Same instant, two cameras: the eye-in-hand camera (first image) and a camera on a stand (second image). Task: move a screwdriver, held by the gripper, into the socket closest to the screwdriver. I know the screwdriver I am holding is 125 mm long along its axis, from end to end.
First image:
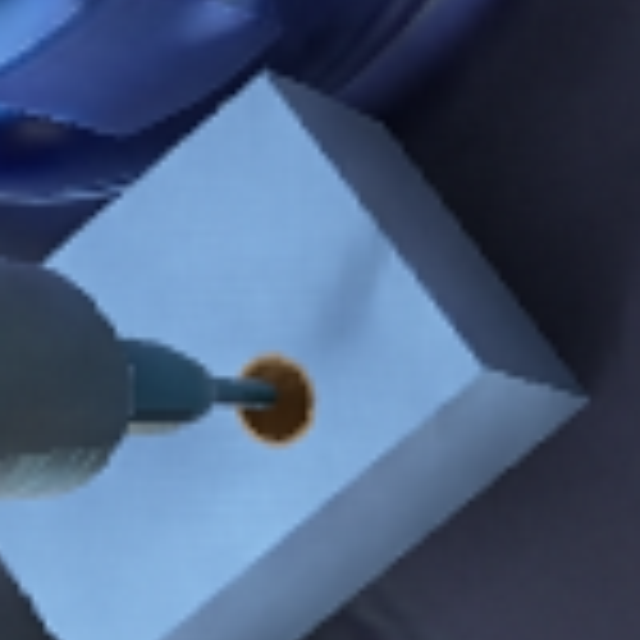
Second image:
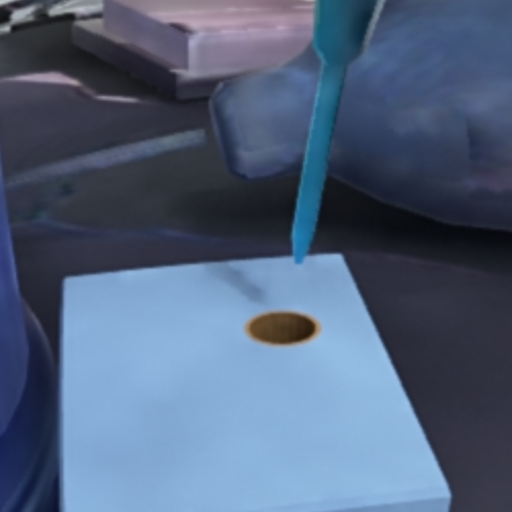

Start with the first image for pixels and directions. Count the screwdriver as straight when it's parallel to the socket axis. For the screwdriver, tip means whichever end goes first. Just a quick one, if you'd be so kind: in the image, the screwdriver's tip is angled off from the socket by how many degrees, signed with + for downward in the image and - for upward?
-3°
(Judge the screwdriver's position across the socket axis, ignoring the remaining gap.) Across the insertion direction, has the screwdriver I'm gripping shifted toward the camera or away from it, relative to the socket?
It has shifted toward the camera.
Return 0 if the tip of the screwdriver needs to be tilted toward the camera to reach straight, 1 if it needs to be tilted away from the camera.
0
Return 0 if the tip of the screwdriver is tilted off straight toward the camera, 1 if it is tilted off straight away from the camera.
1
